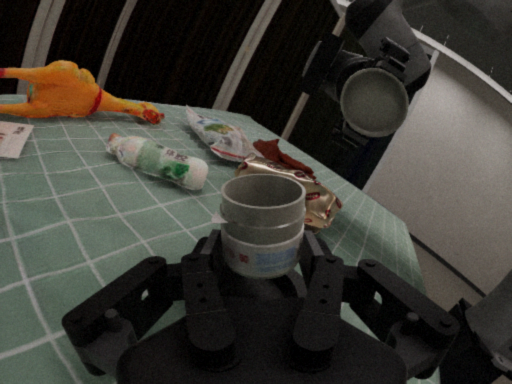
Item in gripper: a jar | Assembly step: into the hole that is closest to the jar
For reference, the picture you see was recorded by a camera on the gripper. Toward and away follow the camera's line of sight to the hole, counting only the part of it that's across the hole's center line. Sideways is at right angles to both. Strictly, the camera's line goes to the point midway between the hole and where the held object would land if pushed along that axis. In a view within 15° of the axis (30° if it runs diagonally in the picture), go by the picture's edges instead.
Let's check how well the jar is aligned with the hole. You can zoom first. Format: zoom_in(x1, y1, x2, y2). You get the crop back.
zoom_in(190, 160, 380, 350)
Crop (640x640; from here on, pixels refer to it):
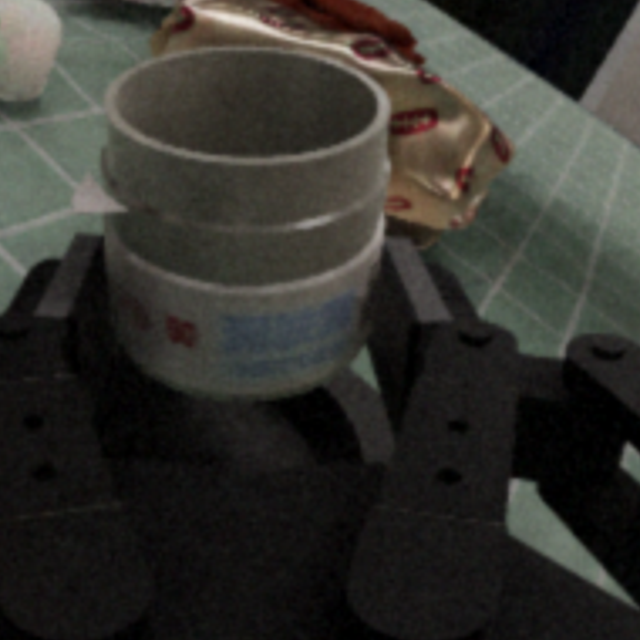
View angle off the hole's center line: 51°
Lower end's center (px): (241, 320)

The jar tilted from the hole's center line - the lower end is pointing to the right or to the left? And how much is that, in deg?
23° right

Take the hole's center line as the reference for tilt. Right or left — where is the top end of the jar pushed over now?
It is pushed over to the left.
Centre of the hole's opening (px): (258, 421)
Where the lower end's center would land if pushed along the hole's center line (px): (191, 394)
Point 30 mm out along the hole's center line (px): (332, 321)
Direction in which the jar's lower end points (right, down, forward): [-0.01, 0.91, 0.41]
